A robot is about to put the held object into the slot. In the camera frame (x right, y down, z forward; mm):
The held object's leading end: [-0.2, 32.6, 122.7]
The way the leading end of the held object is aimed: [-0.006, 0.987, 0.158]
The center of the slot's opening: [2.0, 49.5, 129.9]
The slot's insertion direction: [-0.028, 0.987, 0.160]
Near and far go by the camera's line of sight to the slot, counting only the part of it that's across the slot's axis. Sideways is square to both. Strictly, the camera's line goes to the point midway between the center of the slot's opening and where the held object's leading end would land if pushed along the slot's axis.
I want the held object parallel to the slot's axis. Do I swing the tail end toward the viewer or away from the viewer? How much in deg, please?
0°

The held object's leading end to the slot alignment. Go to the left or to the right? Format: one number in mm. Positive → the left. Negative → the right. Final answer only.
-2.6

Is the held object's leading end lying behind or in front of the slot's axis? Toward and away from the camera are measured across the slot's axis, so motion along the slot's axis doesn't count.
In front

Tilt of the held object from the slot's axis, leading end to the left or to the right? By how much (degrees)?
1° right
